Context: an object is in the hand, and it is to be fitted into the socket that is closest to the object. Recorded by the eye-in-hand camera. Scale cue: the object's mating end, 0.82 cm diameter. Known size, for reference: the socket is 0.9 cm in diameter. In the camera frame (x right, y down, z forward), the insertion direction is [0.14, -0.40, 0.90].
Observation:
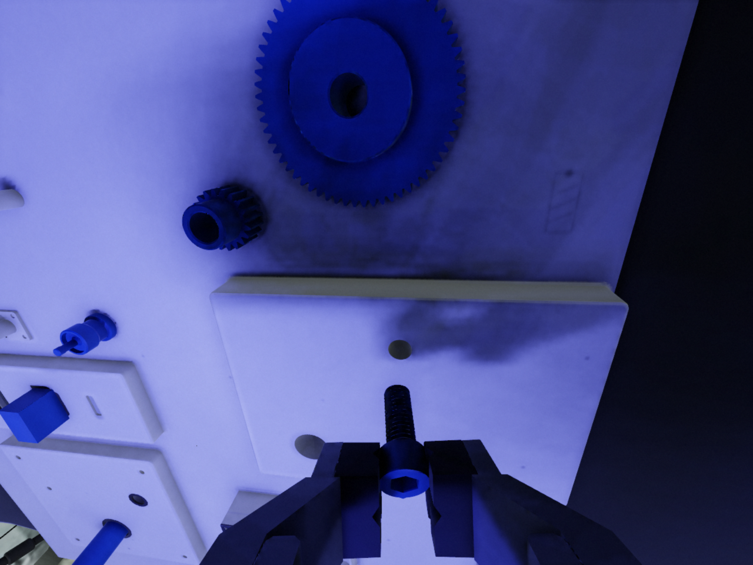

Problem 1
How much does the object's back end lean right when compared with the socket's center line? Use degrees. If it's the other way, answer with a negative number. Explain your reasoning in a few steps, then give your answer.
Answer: Leading end at x=396, y=392
20 mm back along its center line: x=401, y=452
If it were straight, that would be at x=390, y=447
The difference has a component of 11.5 px right
At about 3.82 px/mm, that's 11.5 / 3.82 = 3.0 mm
Its back end leans asin(3.0 / 20) = 9° that way, so its leading end points left
Answer: 9
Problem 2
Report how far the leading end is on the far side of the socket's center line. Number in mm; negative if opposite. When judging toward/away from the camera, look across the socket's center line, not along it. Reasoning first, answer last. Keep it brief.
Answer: Leading end at x=396, y=392, socket at x=400, y=350
Gap along the axis ≈ 22.6 mm
Pushed straight in, it lands at x=401, y=350
Its miss has a component of 0.1 px closer to the camera
Scale that way ≈ 2.14 px/mm
Offset = 0.1 / 2.14 = 0.0 mm
Answer: 0.0
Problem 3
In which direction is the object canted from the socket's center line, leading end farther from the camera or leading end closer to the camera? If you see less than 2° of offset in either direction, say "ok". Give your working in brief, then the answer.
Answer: Leading end at x=396, y=392
20 mm back along its center line: x=401, y=452
If it were straight, that would be at x=390, y=447
The difference has a component of 4.6 px farther from the camera
At about 2.62 px/mm, that's 4.6 / 2.62 = 1.8 mm
Its back end leans asin(1.8 / 20) = 5° that way, so its leading end points closer to the camera
Answer: Closer
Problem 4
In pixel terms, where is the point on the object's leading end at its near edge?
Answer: x=398, y=383
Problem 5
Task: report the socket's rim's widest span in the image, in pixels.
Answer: 23
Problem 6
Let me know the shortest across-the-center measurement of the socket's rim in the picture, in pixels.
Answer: 19
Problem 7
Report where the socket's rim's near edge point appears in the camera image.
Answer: x=401, y=340
